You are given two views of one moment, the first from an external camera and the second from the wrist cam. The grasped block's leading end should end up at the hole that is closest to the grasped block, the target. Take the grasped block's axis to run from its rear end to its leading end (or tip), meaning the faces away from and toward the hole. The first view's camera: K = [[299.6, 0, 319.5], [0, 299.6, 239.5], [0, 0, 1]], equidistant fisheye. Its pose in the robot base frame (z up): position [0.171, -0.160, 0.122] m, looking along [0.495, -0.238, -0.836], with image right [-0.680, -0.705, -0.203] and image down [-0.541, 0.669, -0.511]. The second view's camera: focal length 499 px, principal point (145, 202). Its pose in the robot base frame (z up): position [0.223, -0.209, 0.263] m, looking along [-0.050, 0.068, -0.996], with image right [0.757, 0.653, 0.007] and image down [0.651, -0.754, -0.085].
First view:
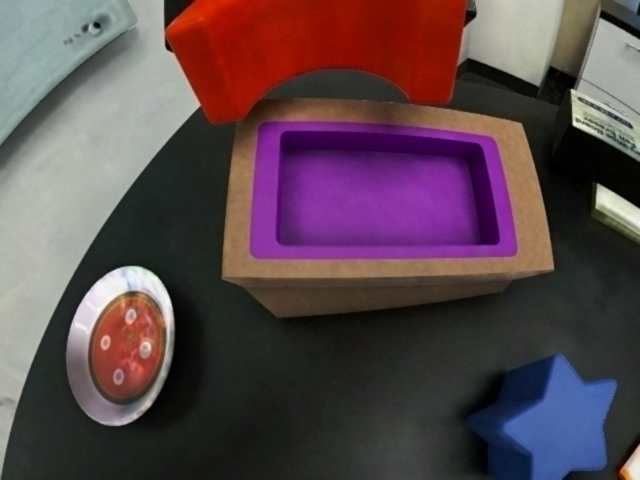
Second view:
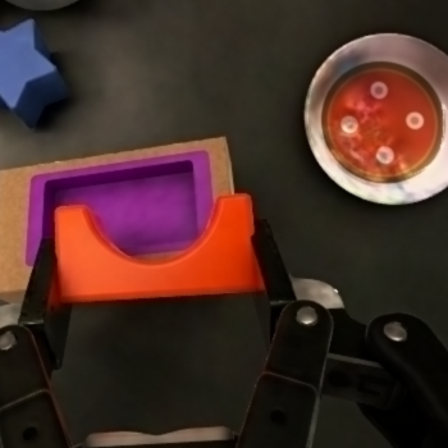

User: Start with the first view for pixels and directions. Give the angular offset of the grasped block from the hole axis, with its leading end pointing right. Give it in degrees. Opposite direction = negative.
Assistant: 13

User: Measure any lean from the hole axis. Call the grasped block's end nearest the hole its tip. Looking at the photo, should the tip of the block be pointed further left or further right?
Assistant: It should be pointed further left.

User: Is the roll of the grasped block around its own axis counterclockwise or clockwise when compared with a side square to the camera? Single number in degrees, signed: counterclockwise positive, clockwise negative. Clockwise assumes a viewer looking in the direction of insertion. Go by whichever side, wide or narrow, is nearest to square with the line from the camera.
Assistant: -4

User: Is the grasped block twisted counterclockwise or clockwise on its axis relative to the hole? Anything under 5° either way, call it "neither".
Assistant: neither

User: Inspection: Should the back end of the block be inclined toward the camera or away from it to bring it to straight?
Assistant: The back end should be inclined 10° toward the camera.

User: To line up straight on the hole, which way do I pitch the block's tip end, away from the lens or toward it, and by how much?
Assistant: Away from the lens, 10°

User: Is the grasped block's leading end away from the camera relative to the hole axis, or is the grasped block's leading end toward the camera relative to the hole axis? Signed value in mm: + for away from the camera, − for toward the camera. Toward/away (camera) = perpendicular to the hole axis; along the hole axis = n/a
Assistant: 18
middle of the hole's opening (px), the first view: (395, 185)
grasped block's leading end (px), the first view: (326, 78)
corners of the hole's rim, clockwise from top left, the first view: (280, 131), (481, 143), (500, 245), (275, 245)
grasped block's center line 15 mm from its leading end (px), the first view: (318, 30)
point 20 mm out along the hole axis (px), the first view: (418, 150)
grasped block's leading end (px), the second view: (158, 252)
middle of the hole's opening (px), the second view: (116, 208)
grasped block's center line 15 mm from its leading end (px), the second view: (156, 250)
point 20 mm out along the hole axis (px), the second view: (100, 189)
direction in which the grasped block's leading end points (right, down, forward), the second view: [0.06, 0.15, 0.99]
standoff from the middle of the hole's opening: 15 mm
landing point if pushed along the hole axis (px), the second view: (166, 263)
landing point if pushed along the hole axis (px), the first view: (324, 110)

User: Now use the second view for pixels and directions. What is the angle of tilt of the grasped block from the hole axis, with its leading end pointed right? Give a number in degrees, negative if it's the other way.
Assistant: -10

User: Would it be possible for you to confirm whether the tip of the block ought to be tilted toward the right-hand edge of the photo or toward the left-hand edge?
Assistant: It ought to be tilted toward the right-hand edge.

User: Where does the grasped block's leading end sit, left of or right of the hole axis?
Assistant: right

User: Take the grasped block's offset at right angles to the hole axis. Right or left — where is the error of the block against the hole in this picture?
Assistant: Right
